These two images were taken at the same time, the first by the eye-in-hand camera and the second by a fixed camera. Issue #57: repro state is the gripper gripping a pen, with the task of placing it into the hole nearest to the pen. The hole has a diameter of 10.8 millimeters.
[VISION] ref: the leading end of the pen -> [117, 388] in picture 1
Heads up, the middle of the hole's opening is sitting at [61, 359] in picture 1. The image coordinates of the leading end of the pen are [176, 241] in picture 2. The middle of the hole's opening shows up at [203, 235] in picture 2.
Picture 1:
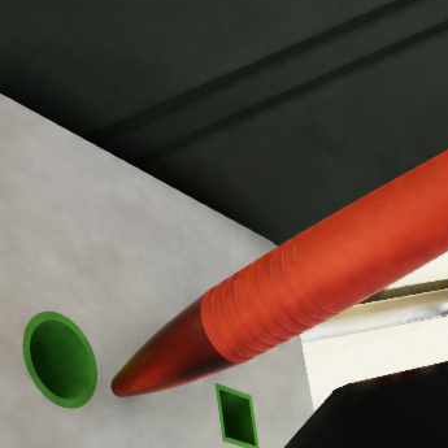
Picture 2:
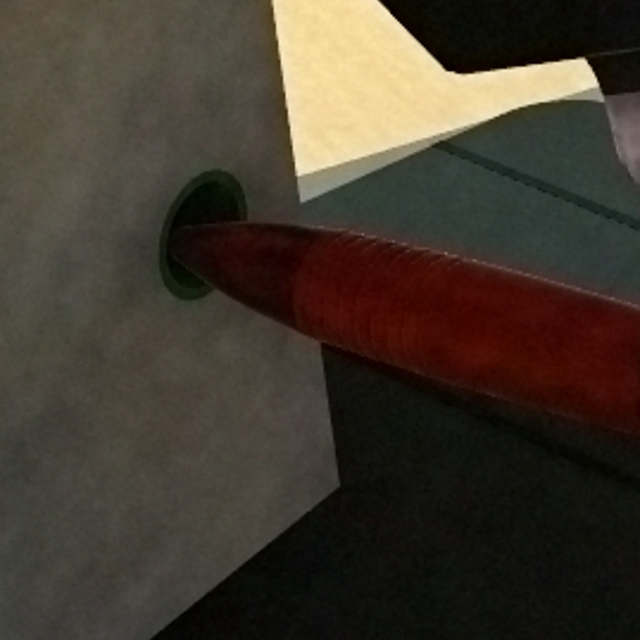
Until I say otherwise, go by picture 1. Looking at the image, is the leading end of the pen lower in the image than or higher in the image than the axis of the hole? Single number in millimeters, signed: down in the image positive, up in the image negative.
6.8
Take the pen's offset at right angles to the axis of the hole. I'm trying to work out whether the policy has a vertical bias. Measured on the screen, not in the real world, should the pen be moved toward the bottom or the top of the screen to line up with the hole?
Top
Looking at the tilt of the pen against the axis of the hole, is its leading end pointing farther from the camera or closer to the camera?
farther
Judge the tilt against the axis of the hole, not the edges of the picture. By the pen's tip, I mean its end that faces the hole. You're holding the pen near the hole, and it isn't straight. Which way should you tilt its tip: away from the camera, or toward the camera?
toward
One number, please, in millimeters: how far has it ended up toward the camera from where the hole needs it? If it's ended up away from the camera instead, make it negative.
-3.5 mm
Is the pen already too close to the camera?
No
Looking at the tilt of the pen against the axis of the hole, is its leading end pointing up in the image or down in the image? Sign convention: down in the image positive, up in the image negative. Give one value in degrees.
1
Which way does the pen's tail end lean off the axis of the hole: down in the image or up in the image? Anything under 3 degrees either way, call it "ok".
ok
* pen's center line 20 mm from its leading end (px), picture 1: [241, 317]
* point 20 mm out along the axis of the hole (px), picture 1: [193, 287]
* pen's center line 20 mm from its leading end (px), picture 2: [344, 289]
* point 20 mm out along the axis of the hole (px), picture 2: [362, 290]
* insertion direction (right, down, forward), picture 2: [-0.75, -0.25, 0.61]
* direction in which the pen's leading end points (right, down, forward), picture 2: [-0.79, -0.21, 0.58]
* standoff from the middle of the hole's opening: 2.9 mm
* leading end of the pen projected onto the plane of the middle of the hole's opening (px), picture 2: [153, 234]
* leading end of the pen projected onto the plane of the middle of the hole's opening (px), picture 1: [99, 398]
